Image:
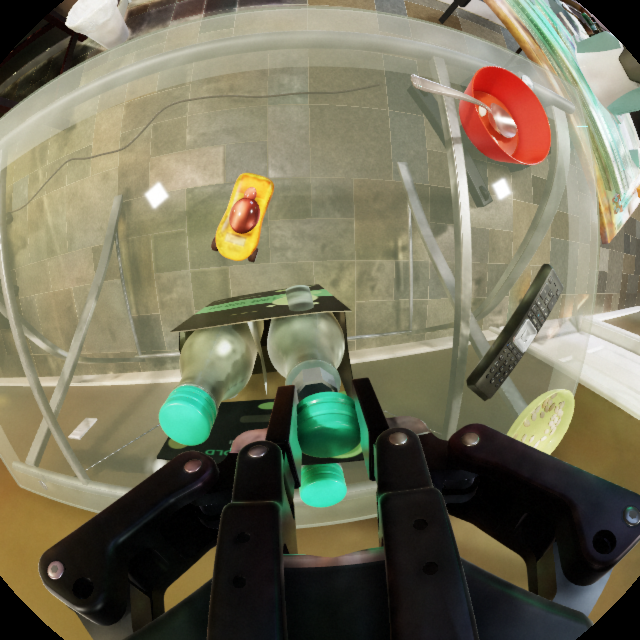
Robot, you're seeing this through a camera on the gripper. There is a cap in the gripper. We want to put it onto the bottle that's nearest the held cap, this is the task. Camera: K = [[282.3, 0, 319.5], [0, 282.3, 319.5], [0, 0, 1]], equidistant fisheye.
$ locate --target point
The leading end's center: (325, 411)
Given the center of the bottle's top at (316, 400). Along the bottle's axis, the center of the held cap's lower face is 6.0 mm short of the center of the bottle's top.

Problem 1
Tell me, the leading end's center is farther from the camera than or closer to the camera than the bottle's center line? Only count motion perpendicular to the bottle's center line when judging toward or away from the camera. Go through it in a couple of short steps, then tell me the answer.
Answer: Leading end at (325, 411), bottle at (316, 400)
Gap along the axis ≈ 6.0 mm
Pushed straight on, it lands at (323, 403)
Its miss has a component of 4.6 px farther from the camera
Scale that way ≈ 1.97 px/mm
Offset = 4.6 / 1.97 = 2.3 mm
=> farther
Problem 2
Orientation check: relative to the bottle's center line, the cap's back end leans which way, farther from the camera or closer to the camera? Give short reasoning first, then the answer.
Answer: If it were straight, the cap would be seen about 35° from end-on
It's seen about 54° from end-on
Its back end leans 54 - 35 = 19° farther from the camera, so its leading end points closer to the camera
=> farther
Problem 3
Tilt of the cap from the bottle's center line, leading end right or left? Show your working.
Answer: Leading end at (325, 411)
10 mm back along its center line: (327, 431)
If it were straight, that would be at (328, 425)
The difference has a component of 1.8 px left
At about 2.64 px/mm, that's 1.8 / 2.64 = 0.7 mm
Its back end leans asin(0.7 / 10) = 4° that way, so its leading end points right
=> right
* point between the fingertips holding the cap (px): (325, 401)
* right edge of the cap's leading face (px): (356, 406)
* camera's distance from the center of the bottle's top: 12.0 cm
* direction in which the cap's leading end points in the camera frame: [-0.09, -0.57, 0.82]
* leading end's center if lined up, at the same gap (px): (317, 407)
